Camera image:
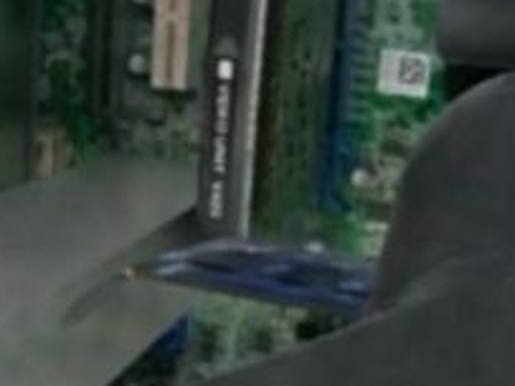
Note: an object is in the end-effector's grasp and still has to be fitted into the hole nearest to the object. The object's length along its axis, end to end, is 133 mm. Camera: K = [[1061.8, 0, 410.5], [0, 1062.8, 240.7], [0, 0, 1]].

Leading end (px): (179, 254)
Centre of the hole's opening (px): (96, 298)
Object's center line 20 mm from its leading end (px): (282, 273)
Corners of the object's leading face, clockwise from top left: (126, 267), (225, 235), (225, 242), (126, 275)
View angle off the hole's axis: 70°
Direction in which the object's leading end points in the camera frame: [-0.93, -0.16, 0.34]
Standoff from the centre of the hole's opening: 13 mm
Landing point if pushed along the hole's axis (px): (105, 244)
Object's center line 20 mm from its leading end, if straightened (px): (293, 268)
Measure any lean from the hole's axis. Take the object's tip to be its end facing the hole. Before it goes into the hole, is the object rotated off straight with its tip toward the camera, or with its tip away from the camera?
It's rotated with its tip away from the camera.
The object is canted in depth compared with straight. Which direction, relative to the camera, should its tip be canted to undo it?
Toward the camera
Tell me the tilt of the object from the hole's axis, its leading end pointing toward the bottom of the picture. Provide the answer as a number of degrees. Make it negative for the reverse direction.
-3
